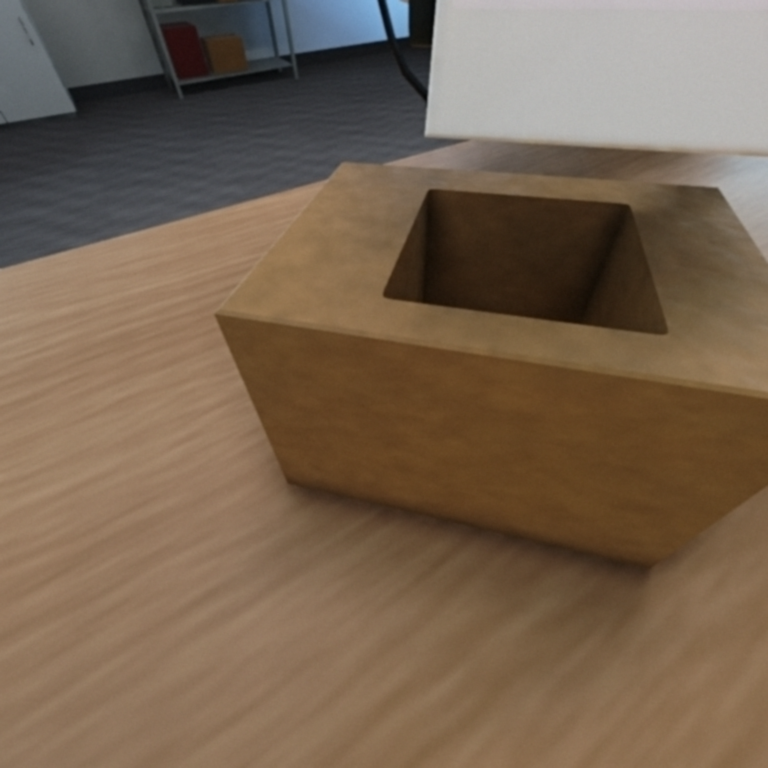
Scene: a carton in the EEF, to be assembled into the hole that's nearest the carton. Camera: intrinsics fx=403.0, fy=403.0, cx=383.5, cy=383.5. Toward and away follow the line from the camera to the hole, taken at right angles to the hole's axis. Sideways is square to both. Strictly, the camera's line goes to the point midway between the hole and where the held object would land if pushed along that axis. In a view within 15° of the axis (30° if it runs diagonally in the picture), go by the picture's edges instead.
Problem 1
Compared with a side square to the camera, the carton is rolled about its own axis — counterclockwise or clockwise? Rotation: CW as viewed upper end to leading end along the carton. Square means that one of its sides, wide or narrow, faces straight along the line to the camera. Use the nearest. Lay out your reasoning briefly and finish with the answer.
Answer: Across its leading end, its midline runs from [443, 134] to [720, 150]
Square to the camera, that would run from [446, 134] to [728, 151]
So it's rolled about 8° counterclockwise
Answer: Counterclockwise

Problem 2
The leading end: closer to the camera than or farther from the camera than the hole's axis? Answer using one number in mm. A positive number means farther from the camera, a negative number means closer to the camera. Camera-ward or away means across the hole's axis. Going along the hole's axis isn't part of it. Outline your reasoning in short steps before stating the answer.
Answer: Leading end at [574, 142], hole at [520, 245]
Gap along the axis ≈ 16.9 mm
Pushed straight in, it lands at [545, 240]
Its miss has a component of 7.9 px farther from the camera
Scale that way ≈ 2.66 px/mm
Offset = 7.9 / 2.66 = 3.0 mm
Answer: +3.0

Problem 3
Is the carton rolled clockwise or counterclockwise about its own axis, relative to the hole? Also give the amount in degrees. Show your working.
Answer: Across its leading end, its midline runs from [443, 134] to [720, 150]
Matched to the hole, that would run from [443, 134] to [721, 150]
So it's rolled about 1° counterclockwise
Answer: Counterclockwise, 1°

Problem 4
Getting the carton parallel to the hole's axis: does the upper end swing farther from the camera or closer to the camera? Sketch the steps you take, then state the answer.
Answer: If it were straight, the carton would be seen about 73° from end-on
It's seen about 89° from end-on
Its upper end leans 89 - 73 = 16° farther from the camera, so its leading end points closer to the camera
Answer: Closer

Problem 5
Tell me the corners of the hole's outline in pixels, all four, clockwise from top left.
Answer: [428, 188], [629, 203], [670, 336], [380, 298]

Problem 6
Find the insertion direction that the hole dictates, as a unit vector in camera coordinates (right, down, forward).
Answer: [0.03, 0.67, 0.75]

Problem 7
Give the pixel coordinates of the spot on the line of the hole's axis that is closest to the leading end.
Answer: [544, 146]

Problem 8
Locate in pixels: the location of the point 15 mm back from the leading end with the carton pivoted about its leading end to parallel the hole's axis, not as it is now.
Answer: [610, 15]
